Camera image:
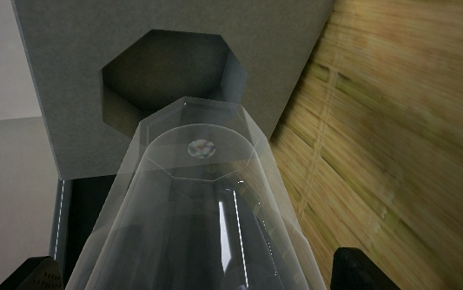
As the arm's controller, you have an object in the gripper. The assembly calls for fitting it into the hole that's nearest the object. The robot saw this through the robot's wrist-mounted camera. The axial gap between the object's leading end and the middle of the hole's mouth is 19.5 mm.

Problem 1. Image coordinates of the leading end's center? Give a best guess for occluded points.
[201, 146]
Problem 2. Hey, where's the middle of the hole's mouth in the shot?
[178, 97]
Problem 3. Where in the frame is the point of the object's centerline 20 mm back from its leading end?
[201, 191]
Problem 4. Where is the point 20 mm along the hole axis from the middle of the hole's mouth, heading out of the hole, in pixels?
[188, 133]
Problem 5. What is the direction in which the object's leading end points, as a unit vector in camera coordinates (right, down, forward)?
[-0.07, -0.66, 0.75]
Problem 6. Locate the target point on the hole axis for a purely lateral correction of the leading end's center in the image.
[188, 132]
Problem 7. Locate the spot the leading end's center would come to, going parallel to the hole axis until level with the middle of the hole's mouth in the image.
[191, 112]
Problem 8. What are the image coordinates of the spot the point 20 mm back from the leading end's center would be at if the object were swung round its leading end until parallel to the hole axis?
[216, 191]
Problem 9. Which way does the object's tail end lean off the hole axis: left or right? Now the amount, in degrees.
left, 14°
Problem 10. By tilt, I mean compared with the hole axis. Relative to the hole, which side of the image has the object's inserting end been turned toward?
Right
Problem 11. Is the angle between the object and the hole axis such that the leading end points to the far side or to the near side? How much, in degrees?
far side, 5°
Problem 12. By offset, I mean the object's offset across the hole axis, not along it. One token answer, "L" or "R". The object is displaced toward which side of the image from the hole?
R
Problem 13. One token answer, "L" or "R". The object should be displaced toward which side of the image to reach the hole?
L
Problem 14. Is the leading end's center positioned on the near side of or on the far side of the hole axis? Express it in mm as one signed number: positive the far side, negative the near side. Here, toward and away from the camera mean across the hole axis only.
+10.2
